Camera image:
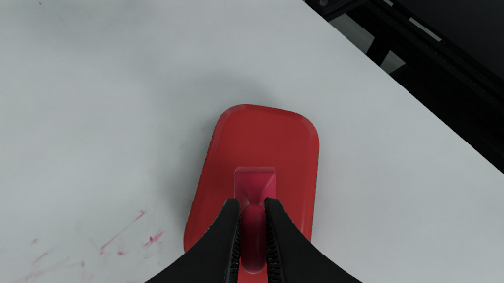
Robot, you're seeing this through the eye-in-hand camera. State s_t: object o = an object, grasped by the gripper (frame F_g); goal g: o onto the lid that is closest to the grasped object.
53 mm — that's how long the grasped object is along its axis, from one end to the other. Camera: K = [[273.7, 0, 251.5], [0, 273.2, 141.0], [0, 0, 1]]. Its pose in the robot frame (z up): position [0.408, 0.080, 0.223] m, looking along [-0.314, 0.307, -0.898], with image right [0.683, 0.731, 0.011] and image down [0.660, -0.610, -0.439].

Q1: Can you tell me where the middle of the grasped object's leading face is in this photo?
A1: (255, 201)
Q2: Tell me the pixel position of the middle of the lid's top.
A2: (256, 181)
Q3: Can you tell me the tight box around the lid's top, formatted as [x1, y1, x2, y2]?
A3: [193, 109, 309, 275]
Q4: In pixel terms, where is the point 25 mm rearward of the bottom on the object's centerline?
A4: (254, 217)
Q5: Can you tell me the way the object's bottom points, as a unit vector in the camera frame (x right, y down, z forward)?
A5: [0.03, -0.10, 0.99]
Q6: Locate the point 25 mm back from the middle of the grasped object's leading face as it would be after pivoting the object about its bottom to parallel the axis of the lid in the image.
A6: (256, 189)
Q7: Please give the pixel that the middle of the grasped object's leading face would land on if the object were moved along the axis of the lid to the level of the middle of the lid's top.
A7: (254, 211)
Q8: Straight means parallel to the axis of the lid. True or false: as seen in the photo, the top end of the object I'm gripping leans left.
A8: True
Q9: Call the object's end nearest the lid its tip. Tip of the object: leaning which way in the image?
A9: Right
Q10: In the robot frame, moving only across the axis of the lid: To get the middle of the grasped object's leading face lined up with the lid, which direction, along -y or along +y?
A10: +y
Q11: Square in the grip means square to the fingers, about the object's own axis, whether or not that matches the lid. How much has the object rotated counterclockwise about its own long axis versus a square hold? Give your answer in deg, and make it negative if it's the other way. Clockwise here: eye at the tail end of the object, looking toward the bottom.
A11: 1
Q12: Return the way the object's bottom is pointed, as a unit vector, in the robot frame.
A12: [-0.36, 0.39, -0.85]
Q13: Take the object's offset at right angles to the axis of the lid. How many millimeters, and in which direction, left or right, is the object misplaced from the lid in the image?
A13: 1.5 mm, left
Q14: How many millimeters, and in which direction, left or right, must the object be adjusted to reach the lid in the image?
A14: 1.5 mm, right
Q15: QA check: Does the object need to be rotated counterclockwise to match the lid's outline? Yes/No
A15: No
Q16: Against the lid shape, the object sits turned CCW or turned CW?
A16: CCW
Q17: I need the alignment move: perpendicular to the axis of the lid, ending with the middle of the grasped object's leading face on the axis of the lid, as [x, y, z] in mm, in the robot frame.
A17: [-14.3, 15.4, 0.0]
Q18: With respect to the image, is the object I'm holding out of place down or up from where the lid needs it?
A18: down
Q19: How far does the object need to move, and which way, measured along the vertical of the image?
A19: 20.9 mm toward the top
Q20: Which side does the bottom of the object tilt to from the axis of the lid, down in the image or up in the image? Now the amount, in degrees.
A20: 32 deg up
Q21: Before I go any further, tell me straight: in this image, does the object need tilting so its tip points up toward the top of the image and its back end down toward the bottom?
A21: No
